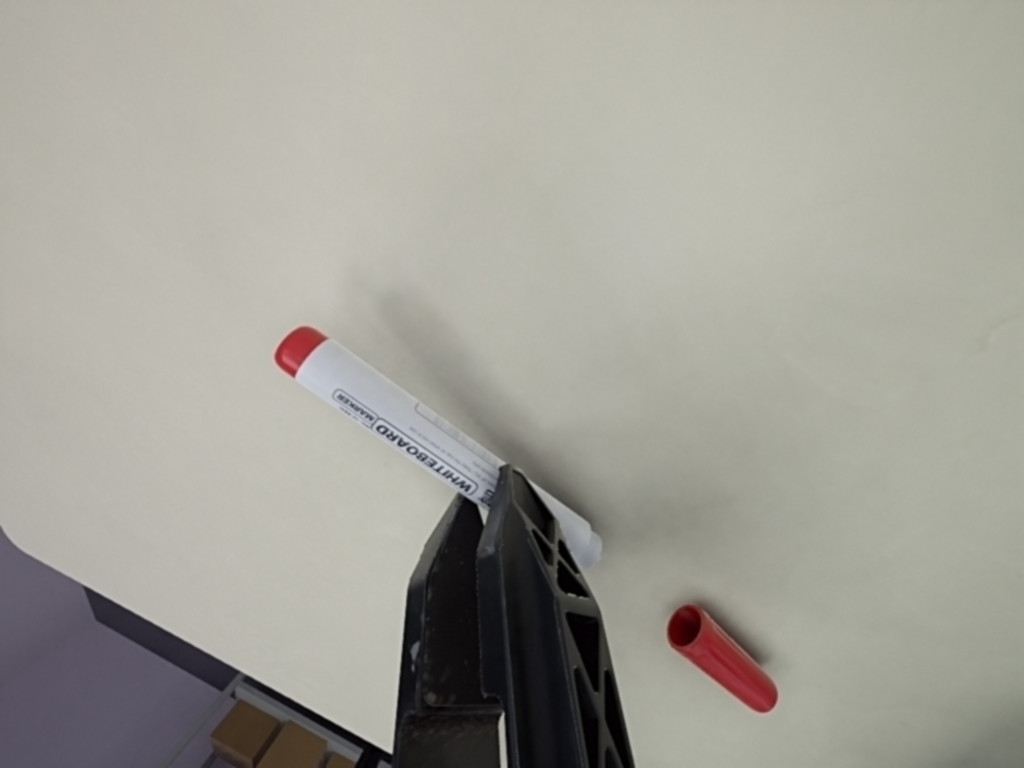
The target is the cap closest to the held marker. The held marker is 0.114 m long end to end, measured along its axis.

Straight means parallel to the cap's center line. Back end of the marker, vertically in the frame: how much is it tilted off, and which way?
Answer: 5°, down
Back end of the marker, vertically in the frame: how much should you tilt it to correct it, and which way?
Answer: 5°, up
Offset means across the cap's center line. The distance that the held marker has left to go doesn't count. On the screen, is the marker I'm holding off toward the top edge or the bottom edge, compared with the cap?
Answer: bottom
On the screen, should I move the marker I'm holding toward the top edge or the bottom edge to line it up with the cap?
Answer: top
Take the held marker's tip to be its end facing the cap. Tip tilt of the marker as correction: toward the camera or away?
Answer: As correction, the tip should be tilted 8° toward the camera.
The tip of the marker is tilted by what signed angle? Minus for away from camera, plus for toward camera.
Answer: -8°
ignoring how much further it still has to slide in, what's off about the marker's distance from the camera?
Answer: it's too far
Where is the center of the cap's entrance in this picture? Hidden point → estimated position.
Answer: (684, 626)
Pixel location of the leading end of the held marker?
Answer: (599, 558)
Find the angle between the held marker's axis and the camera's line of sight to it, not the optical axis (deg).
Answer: 55°
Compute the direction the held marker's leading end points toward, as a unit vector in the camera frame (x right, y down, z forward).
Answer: [0.77, 0.60, 0.20]
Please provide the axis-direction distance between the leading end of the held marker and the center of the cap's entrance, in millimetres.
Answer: 34.8 mm
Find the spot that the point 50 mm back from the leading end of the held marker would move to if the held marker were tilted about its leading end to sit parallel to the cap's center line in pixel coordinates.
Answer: (484, 458)
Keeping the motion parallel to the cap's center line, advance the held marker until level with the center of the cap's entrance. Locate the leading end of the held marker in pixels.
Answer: (676, 626)
